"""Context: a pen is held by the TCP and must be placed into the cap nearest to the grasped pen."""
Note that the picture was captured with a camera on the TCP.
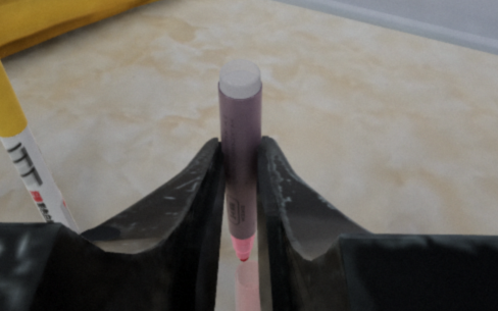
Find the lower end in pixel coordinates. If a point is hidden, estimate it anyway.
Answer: (243, 259)
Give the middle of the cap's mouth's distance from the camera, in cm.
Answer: 20.2 cm
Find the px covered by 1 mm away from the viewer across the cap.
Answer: 2.4
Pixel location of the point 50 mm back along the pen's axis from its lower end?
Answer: (242, 190)
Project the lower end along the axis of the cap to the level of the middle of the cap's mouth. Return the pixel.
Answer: (243, 261)
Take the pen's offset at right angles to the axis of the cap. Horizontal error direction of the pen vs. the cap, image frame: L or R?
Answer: L
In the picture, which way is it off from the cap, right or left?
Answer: left
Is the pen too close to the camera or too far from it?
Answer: Too far
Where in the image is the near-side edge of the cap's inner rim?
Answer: (250, 287)
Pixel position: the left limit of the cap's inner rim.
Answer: (237, 274)
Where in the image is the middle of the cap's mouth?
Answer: (250, 274)
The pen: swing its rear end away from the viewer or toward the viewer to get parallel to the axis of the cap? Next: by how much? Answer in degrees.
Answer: away, 1 degree
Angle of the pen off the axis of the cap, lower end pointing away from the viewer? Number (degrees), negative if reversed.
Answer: 1
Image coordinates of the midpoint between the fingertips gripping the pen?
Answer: (241, 135)
